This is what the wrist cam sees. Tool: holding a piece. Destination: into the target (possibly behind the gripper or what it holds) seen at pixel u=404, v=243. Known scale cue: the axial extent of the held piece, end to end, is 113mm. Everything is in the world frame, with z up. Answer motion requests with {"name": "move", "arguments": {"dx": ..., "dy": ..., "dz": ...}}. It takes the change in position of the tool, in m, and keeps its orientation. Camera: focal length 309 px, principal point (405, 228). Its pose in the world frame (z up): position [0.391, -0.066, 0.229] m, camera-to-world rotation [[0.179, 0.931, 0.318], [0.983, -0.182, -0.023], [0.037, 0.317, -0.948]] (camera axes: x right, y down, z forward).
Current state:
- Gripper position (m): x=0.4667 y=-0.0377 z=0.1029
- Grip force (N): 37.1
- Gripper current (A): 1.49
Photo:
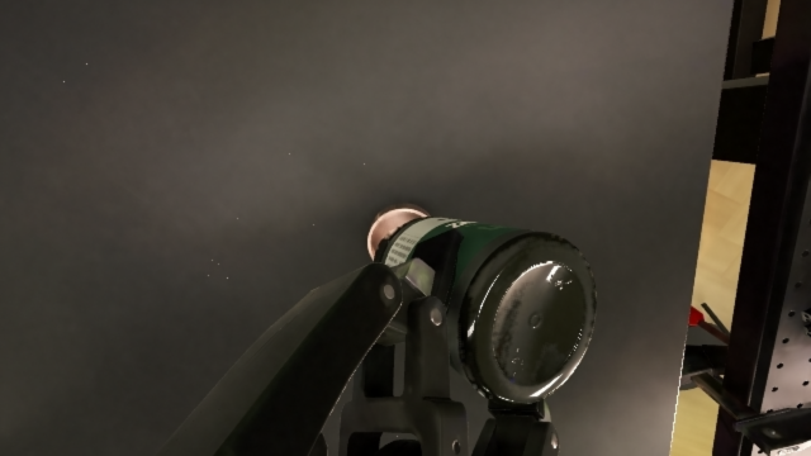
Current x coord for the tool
0.4667

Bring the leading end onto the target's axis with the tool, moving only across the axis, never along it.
{"name": "move", "arguments": {"dx": -0.0048, "dy": -0.0005, "dz": 0.0000}}

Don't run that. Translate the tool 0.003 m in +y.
{"name": "move", "arguments": {"dx": 0.0000, "dy": 0.0030, "dz": 0.0000}}
